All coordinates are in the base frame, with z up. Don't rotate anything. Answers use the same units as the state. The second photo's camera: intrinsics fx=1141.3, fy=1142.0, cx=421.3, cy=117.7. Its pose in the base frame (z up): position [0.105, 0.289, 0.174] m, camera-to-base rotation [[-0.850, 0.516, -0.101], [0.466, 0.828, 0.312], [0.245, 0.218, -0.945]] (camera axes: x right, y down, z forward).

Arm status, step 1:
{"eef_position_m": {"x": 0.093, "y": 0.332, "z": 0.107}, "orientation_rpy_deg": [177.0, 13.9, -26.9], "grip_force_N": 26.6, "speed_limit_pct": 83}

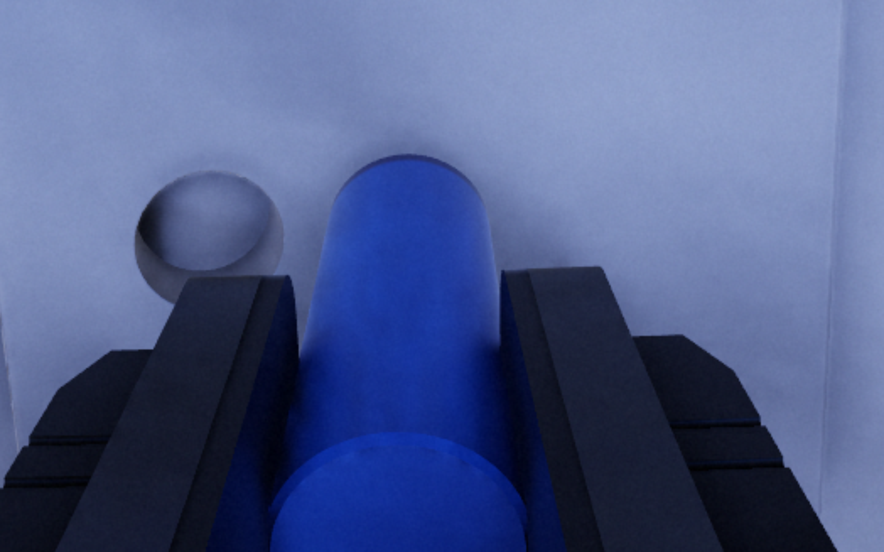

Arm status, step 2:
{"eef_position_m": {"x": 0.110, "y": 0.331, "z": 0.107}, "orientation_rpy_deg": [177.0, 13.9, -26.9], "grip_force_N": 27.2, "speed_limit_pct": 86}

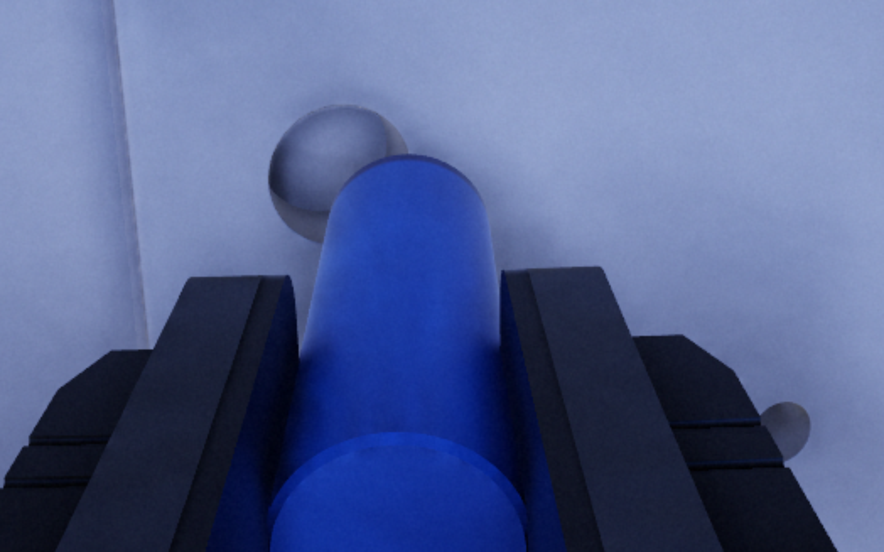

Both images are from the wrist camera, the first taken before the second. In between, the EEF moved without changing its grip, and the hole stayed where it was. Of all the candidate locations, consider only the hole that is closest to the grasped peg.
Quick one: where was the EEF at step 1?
{"x": 0.093, "y": 0.332, "z": 0.107}
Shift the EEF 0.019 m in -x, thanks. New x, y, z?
{"x": 0.091, "y": 0.331, "z": 0.107}
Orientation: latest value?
[177.0, 13.9, -26.9]
